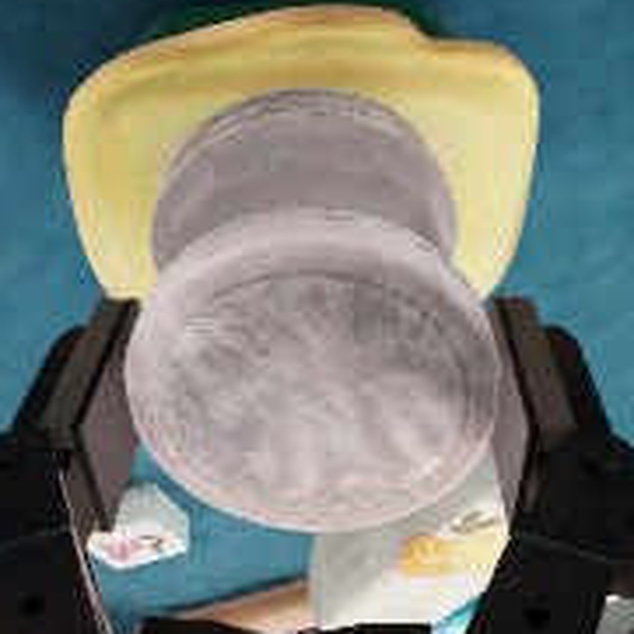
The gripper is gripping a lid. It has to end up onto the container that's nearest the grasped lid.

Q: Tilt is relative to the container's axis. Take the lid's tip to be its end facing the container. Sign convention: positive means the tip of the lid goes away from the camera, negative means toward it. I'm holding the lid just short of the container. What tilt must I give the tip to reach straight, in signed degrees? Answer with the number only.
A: -14
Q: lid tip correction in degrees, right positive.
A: -5
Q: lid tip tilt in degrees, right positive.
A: 5
